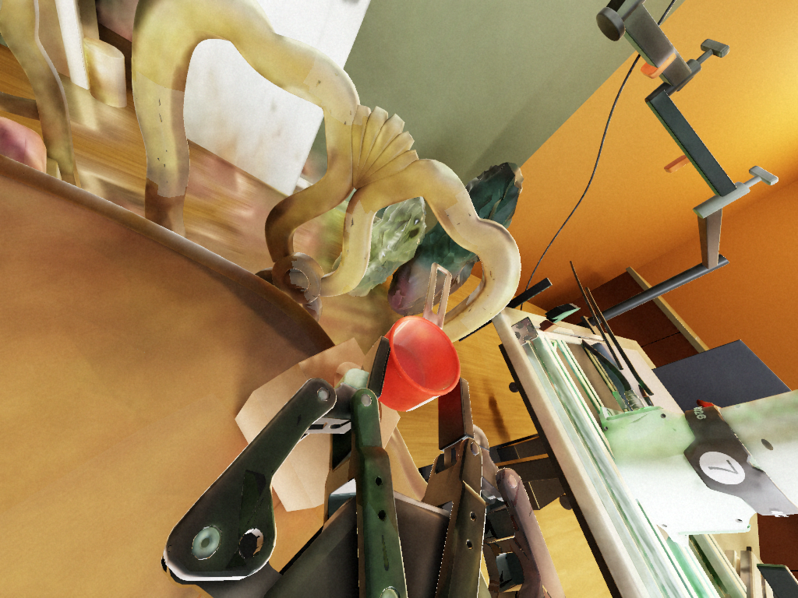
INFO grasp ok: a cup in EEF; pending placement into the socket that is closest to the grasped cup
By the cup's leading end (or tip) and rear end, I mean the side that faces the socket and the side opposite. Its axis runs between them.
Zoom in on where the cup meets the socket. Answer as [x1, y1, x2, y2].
[290, 310, 450, 470]
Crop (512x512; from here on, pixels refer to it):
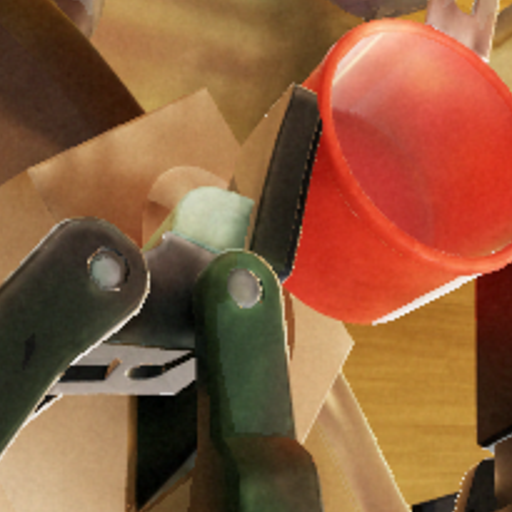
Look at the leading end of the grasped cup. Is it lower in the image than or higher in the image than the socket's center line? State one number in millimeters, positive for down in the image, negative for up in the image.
0
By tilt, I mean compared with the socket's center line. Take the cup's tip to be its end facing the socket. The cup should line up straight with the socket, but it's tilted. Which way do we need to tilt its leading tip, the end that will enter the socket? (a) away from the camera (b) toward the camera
b
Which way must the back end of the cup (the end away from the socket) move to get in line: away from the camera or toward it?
Away from the camera
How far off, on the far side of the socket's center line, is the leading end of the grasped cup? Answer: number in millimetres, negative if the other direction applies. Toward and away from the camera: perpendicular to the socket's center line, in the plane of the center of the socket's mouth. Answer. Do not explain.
6
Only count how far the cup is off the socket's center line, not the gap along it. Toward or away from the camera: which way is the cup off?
Away from the camera
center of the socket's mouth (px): [224, 273]
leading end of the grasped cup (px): [344, 206]
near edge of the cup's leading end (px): [260, 260]
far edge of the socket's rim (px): [274, 246]
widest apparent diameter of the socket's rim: 243 px
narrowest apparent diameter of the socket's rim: 130 px
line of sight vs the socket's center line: 58°
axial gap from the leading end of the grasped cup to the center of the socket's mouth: 30 mm
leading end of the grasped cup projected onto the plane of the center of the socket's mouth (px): [236, 265]
